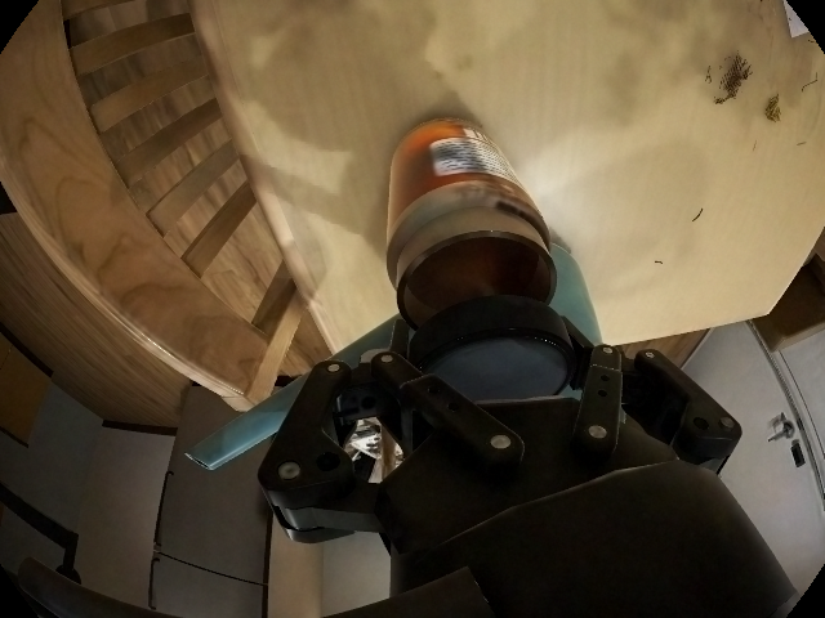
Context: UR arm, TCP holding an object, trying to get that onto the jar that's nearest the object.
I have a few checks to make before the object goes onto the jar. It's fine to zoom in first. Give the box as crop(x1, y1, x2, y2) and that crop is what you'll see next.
crop(340, 180, 630, 470)
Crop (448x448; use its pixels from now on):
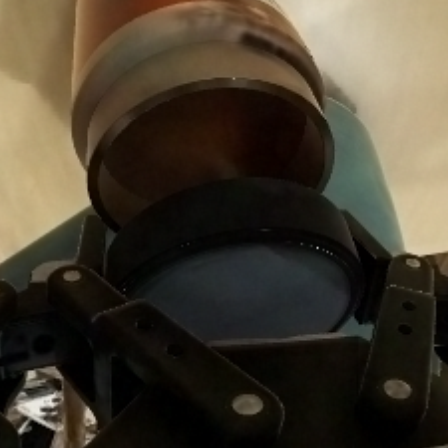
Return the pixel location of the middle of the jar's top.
[214, 182]
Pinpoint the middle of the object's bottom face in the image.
[228, 269]
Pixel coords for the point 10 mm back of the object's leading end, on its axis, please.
[233, 297]
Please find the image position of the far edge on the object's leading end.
[240, 330]
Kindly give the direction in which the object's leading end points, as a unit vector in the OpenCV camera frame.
[0.00, -0.70, 0.71]
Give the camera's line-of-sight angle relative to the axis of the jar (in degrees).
48°
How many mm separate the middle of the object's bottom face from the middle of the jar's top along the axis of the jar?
8 mm
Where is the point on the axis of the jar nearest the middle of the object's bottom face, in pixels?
[219, 206]
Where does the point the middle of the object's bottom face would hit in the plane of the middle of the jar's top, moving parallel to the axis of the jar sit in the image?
[224, 246]
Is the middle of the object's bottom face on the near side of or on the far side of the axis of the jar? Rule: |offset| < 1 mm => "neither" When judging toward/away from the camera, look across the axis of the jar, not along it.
Far side
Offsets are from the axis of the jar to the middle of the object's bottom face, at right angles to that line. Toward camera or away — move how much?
30 mm toward the camera.
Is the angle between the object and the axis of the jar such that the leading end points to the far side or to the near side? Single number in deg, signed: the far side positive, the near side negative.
4
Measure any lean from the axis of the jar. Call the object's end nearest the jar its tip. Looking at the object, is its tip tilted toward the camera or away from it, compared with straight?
away
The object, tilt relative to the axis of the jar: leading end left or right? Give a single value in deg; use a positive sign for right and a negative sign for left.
0
